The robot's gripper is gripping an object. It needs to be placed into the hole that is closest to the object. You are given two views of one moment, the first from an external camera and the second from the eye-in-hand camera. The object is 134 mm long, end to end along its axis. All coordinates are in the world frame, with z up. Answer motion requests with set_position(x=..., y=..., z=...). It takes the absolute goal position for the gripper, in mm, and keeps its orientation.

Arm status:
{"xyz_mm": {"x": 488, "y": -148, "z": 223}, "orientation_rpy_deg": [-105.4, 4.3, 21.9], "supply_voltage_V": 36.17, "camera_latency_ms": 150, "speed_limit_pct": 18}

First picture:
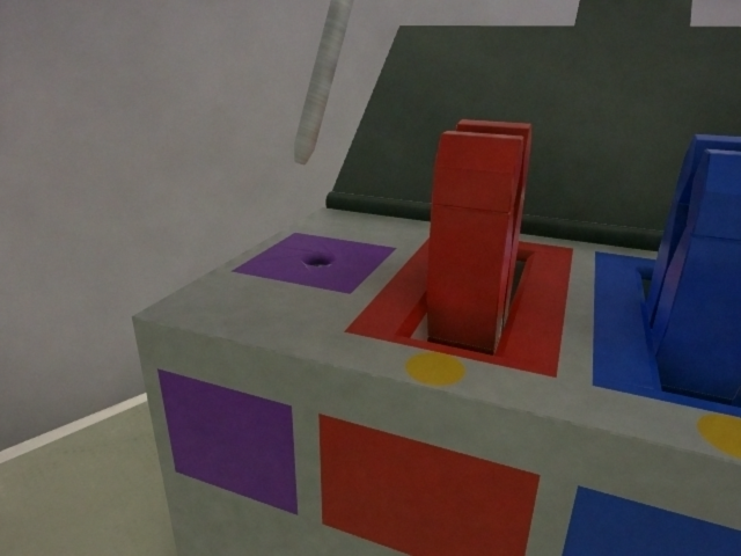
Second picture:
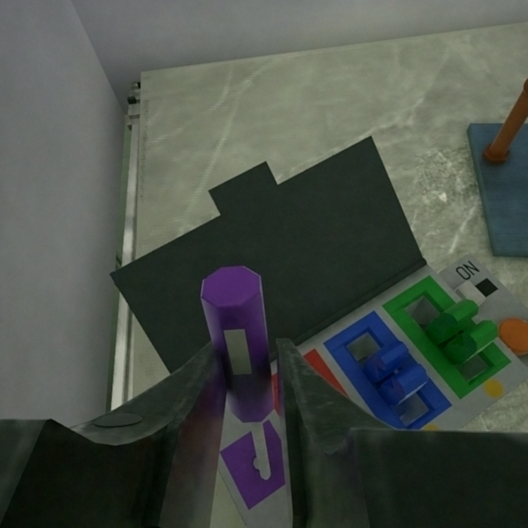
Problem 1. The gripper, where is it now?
{"x": 488, "y": -148, "z": 223}
